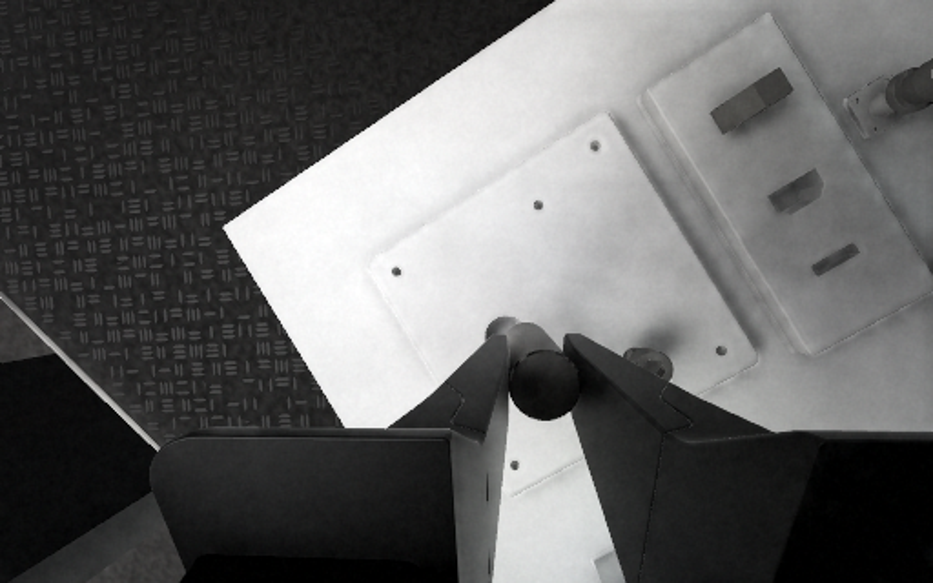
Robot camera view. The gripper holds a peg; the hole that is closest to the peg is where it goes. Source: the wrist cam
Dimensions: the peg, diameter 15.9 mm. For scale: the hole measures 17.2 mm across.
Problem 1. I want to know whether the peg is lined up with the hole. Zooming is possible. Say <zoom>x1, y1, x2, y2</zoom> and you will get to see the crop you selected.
<zoom>450, 240, 640, 430</zoom>
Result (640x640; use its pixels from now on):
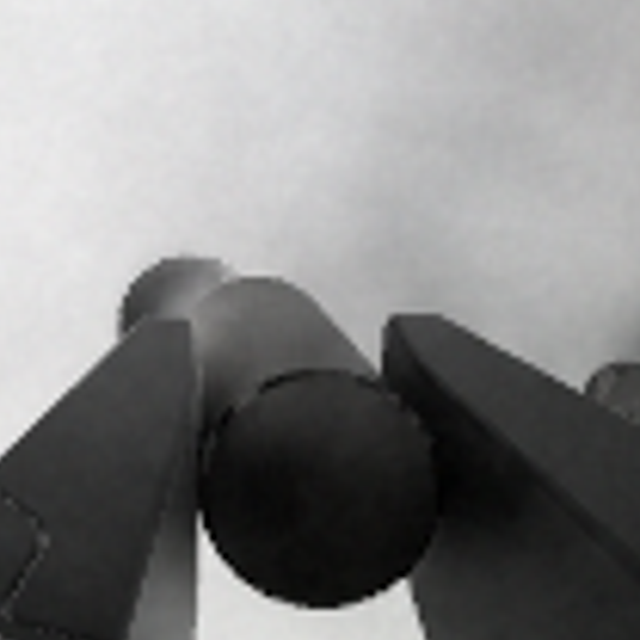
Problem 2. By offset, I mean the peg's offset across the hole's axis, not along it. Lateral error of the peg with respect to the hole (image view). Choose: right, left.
Right
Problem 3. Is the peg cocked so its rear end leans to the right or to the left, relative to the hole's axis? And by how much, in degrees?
1 degree right
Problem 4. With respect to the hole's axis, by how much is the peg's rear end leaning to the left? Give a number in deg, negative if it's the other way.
-1
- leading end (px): (257, 353)
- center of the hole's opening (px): (192, 329)
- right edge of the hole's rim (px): (267, 330)
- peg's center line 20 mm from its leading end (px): (276, 395)
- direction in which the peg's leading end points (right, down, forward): [0.07, -0.05, 1.00]
